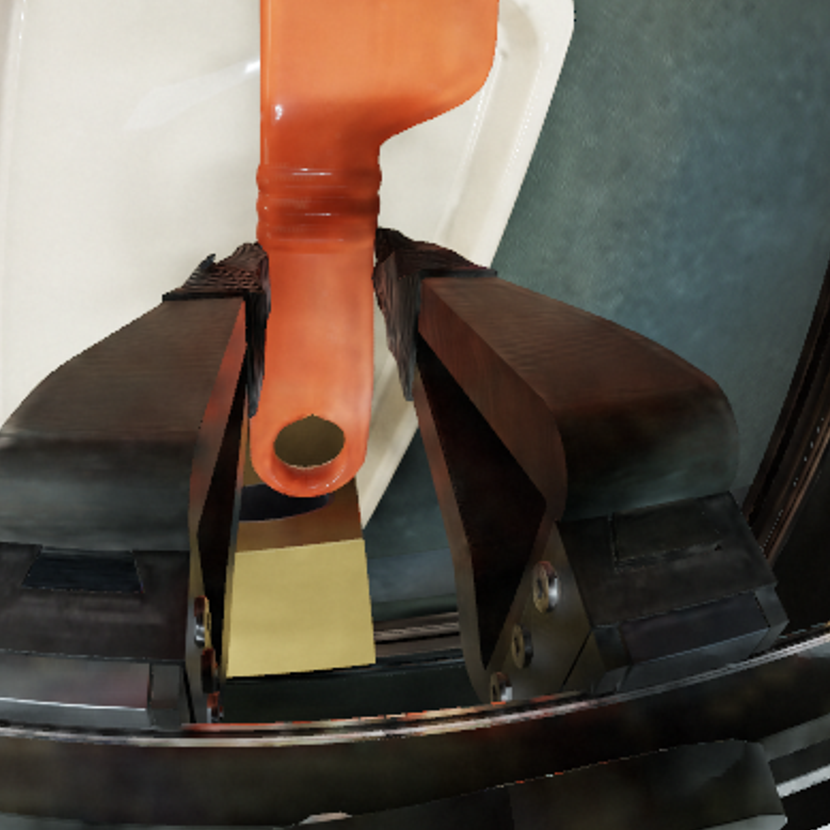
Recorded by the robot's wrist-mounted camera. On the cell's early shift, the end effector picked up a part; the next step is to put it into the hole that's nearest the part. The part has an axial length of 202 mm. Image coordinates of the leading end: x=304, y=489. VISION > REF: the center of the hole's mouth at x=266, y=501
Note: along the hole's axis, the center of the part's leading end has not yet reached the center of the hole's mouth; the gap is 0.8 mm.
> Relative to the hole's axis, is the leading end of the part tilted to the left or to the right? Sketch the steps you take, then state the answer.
Leading end at x=304, y=489
50 mm back along its center line: x=320, y=304
If it were straight, that would be at x=272, y=317
The difference has a component of 50.3 px to the right
At about 5.29 px/mm, that's 50.3 / 5.29 = 9.5 mm
Its rear end leans asin(9.5 / 50) = 11° that way, so its leading end points to the left
Answer: left
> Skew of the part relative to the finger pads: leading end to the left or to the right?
left
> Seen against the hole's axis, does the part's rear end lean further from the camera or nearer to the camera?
further
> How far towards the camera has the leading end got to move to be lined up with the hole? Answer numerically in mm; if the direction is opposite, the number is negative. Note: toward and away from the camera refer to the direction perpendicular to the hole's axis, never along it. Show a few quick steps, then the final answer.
Leading end at x=304, y=489, hole at x=266, y=501
Gap along the axis ≈ 0.8 mm
Pushed straight in, it lands at x=304, y=491
Its miss has a component of 1.9 px further from the camera
Scale that way ≈ 3.29 px/mm
Offset = 1.9 / 3.29 = 0.6 mm
Answer: 0.6
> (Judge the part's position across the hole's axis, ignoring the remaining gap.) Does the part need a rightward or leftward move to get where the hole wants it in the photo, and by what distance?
Leftward, 8.8 mm
